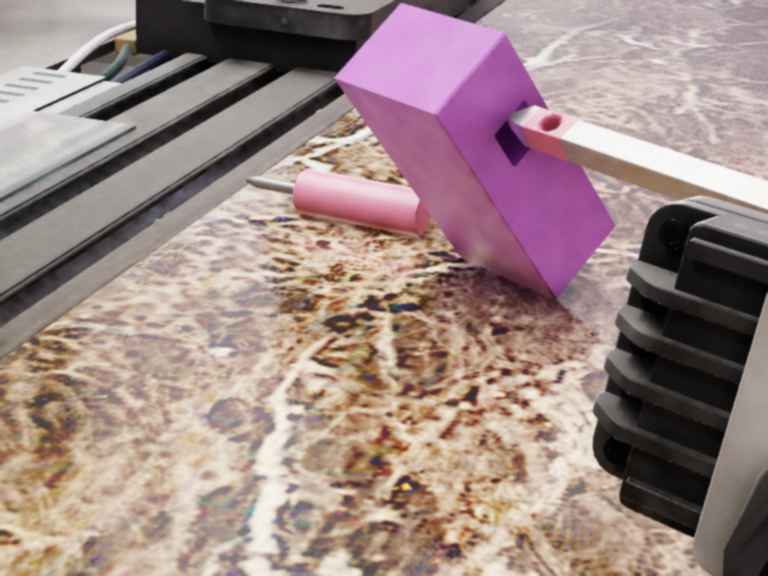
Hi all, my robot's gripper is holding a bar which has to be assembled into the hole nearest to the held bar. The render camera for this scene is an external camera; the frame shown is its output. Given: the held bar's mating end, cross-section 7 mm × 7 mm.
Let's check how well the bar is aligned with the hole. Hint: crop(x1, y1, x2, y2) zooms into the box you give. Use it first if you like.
crop(440, 40, 610, 210)
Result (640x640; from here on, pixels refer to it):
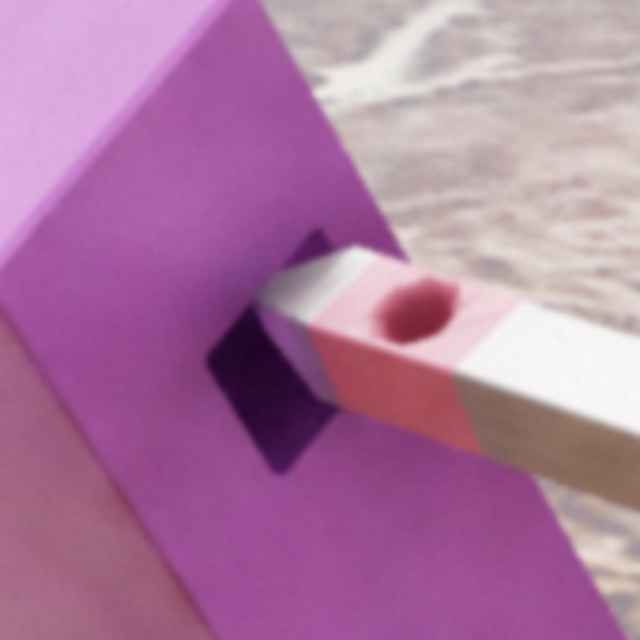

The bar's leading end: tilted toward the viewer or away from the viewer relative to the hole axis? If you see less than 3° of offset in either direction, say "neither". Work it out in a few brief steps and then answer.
Leading end at (269, 299)
30 mm back along its center line: (631, 422)
If it were straight, that would be at (627, 423)
The difference has a component of 2.8 px away from the viewer
At about 11.05 px/mm, that's 2.8 / 11.05 = 0.3 mm
Its rear end leans asin(0.3 / 30) = 1° that way, so its leading end points toward the viewer
Answer: neither

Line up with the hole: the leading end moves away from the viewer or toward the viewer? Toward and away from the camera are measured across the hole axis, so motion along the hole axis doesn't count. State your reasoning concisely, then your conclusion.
Leading end at (269, 299), hole at (298, 353)
Gap along the axis ≈ 0.4 mm
Pushed straight in, it lands at (265, 298)
Its miss has a component of 49.9 px toward the viewer
Scale that way ≈ 11.03 px/mm
Offset = 49.9 / 11.03 = 4.5 mm
Answer: Away

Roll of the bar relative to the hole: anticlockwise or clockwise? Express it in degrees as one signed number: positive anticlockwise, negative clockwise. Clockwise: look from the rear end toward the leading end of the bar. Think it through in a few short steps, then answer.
Across its leading end, its midline runs from (250, 319) to (289, 280)
Matched to the hole, that would run from (251, 321) to (288, 278)
So it's rolled about 7° clockwise
Answer: -7
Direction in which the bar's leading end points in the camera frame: [-0.64, -0.32, 0.70]
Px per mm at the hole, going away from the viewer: 10.9
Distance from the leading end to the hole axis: 5.2 mm
